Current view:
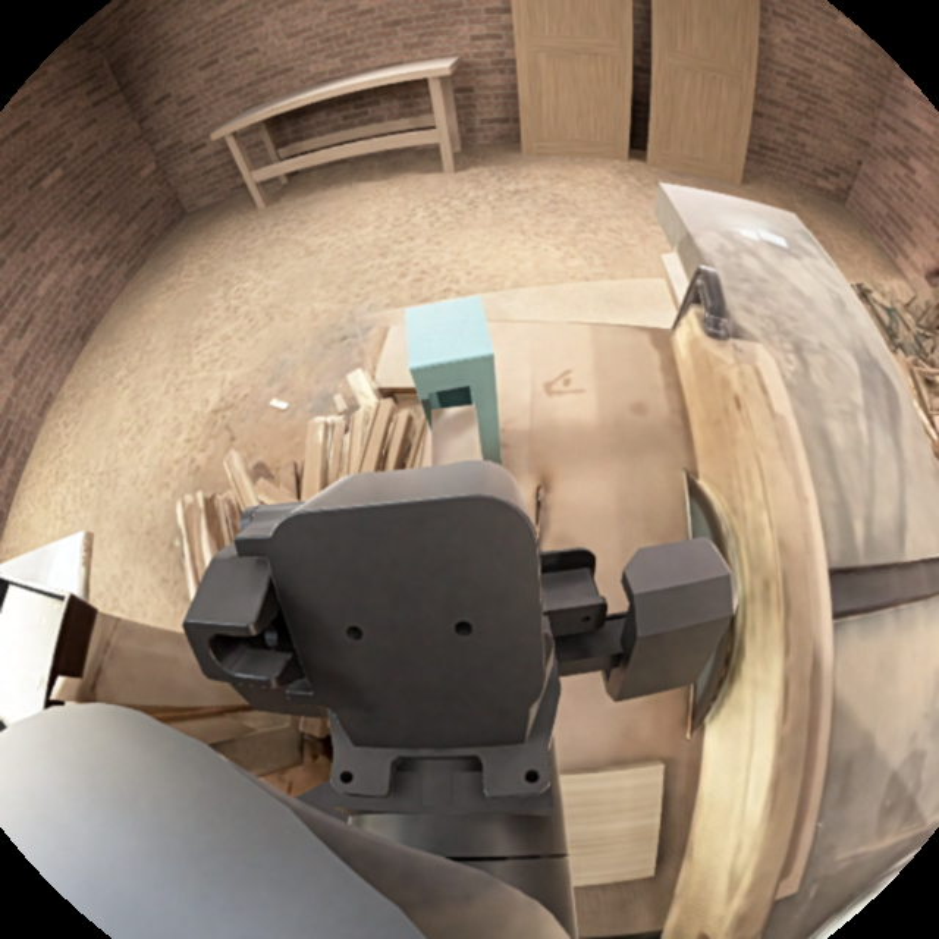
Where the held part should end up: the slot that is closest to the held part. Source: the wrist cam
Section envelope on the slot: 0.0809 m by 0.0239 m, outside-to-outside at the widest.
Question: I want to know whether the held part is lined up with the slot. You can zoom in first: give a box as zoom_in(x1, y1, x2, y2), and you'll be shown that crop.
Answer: zoom_in(320, 320, 530, 530)
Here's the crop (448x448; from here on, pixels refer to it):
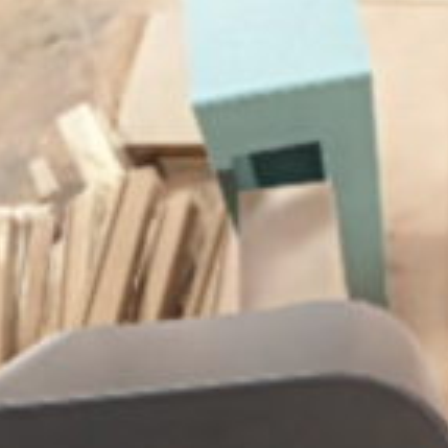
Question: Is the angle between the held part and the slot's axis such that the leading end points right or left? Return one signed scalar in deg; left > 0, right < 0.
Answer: -4
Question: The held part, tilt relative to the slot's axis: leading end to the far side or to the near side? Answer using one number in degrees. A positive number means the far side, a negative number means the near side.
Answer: 9
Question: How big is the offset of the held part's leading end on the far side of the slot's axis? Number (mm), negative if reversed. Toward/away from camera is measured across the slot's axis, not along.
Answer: -5.2
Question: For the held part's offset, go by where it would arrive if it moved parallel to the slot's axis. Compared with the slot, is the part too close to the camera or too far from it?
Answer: Too close
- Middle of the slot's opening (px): (294, 230)
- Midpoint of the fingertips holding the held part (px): (298, 408)
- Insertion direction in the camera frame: [-0.14, -0.88, 0.45]
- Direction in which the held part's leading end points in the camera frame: [-0.06, -0.81, 0.58]
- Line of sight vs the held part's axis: 52°
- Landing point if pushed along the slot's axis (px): (294, 220)
